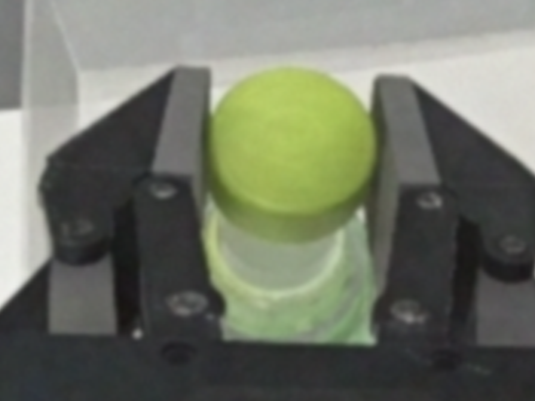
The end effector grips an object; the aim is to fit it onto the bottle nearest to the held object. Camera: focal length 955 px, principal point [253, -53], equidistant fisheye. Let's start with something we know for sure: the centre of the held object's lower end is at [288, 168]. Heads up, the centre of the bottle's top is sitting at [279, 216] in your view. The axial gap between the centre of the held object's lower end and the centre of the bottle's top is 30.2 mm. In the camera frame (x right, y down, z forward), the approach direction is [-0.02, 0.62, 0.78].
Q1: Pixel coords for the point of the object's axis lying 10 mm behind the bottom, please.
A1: [291, 143]
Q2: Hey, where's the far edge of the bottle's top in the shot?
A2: [285, 161]
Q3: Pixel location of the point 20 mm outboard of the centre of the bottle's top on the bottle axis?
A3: [283, 177]
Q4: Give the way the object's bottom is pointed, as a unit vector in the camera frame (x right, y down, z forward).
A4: [-0.02, 0.63, 0.78]
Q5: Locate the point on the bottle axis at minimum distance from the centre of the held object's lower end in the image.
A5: [286, 153]
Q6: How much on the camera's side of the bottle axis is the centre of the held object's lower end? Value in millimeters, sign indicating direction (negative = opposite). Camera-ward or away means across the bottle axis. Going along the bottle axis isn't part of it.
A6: 2.9
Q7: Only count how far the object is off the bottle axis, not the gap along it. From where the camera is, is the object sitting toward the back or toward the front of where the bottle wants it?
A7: front
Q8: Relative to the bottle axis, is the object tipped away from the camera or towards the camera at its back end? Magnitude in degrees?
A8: Away, 0.7°
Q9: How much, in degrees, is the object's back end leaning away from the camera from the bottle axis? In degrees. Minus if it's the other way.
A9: 0.7
